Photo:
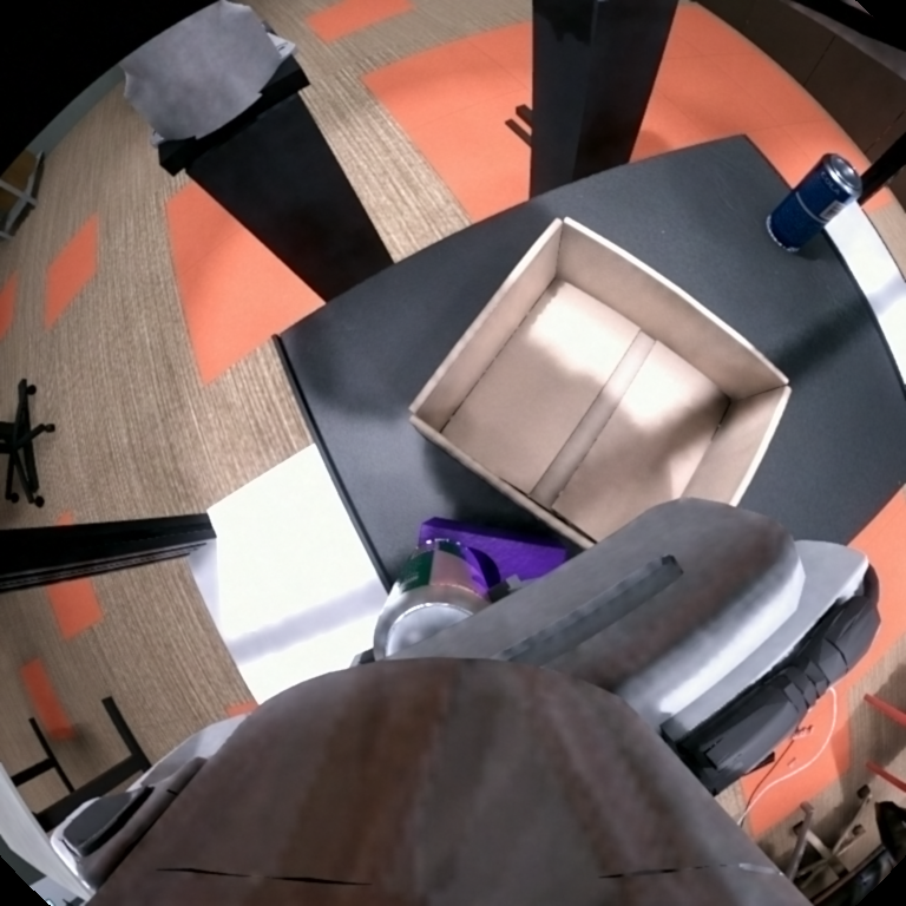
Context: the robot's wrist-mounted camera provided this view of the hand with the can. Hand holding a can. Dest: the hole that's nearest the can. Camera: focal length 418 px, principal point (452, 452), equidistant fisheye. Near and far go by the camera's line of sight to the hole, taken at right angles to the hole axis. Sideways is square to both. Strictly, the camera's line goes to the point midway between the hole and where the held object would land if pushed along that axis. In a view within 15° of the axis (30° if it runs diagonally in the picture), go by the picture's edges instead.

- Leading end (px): (441, 575)
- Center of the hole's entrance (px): (463, 582)
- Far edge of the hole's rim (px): (446, 613)
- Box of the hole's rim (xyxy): [427, 546, 500, 617]
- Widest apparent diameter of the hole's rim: 74 px
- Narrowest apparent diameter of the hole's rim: 70 px
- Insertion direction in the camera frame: [0.13, 0.06, 0.99]
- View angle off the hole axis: 16°
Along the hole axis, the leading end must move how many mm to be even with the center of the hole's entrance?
Unclear from this far: about 1 to 34 mm. A closer look would settle it.
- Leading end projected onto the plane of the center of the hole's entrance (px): (447, 567)
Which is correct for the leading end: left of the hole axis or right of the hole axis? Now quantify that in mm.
Left, 16 mm
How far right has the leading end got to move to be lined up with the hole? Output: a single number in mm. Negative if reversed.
16
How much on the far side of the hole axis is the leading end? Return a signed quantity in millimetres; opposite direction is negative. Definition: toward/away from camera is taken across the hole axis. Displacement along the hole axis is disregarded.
-5
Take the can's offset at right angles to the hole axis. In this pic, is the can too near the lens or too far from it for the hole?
Too near
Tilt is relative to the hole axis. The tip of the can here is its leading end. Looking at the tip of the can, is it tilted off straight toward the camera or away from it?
Away
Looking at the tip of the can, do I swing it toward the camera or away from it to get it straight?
Toward
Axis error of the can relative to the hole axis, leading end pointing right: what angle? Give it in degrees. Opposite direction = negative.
-7
